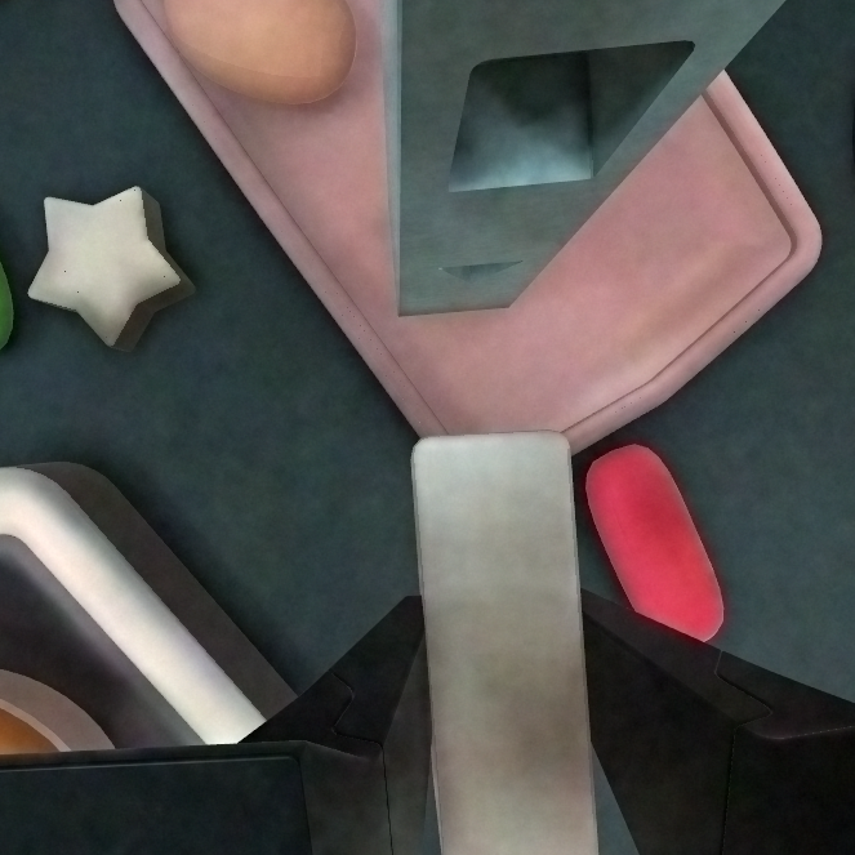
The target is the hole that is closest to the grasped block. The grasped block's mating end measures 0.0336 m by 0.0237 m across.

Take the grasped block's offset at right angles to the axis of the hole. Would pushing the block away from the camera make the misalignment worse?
Yes

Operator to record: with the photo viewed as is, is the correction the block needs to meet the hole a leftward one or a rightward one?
Rightward

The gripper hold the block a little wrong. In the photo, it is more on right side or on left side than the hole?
Left side

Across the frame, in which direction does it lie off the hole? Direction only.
left

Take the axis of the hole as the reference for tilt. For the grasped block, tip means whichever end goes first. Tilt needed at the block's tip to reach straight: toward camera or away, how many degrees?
Toward, 3°

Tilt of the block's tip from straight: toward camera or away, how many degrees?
Away, 3°

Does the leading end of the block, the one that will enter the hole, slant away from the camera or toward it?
away
